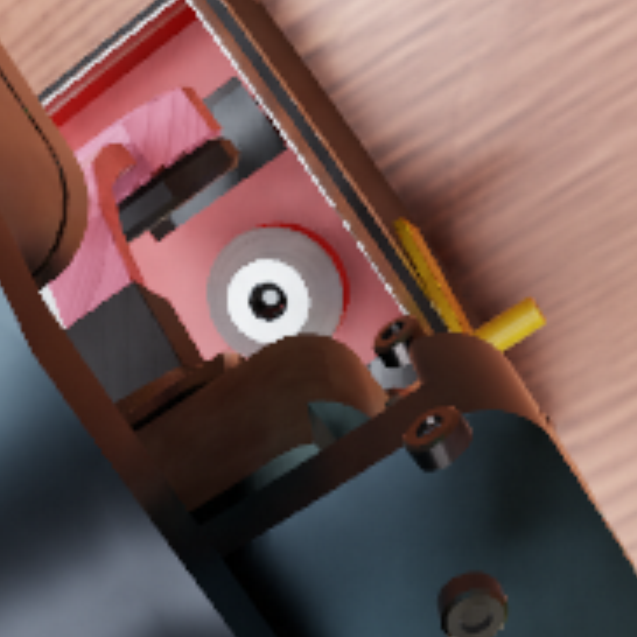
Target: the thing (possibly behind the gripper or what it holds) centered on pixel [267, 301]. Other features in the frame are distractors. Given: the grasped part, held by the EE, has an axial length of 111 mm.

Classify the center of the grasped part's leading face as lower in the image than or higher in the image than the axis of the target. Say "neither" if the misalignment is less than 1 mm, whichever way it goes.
neither
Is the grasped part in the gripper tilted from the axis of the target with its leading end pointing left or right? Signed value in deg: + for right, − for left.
-9
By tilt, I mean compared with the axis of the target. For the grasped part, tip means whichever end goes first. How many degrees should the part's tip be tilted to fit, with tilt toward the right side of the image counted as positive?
9°
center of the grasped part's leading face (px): (253, 313)
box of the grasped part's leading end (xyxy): [93, 111, 408, 505]
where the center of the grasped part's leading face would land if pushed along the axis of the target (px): (269, 301)
